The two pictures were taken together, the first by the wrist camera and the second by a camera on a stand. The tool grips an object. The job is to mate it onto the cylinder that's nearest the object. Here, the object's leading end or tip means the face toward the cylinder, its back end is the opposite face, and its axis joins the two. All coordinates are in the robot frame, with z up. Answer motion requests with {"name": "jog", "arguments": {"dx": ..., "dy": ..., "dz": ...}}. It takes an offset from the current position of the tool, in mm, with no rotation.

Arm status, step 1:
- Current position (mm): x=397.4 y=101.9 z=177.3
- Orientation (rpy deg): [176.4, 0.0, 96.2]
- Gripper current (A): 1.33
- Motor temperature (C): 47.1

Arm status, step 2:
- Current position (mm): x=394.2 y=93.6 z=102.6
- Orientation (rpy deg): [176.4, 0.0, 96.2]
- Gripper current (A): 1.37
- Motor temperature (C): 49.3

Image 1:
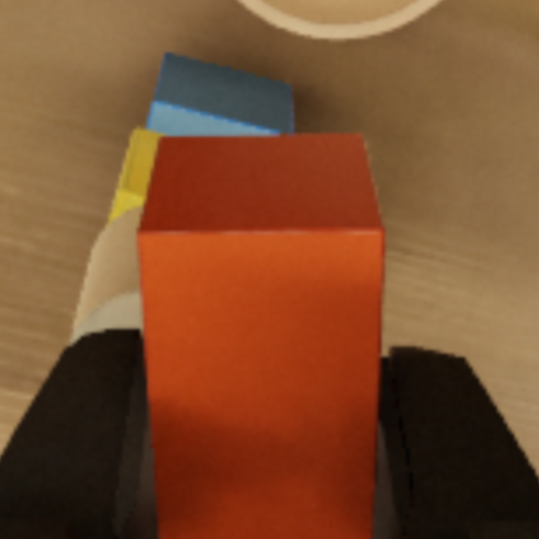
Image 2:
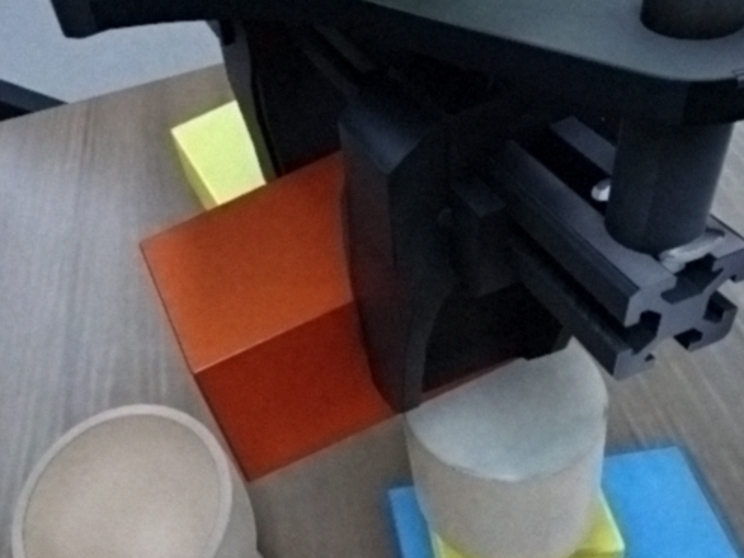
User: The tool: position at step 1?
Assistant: x=397.4 y=101.9 z=177.3
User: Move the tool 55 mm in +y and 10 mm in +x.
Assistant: {"name": "jog", "arguments": {"dx": 10.0, "dy": 55.0, "dz": 0.0}}
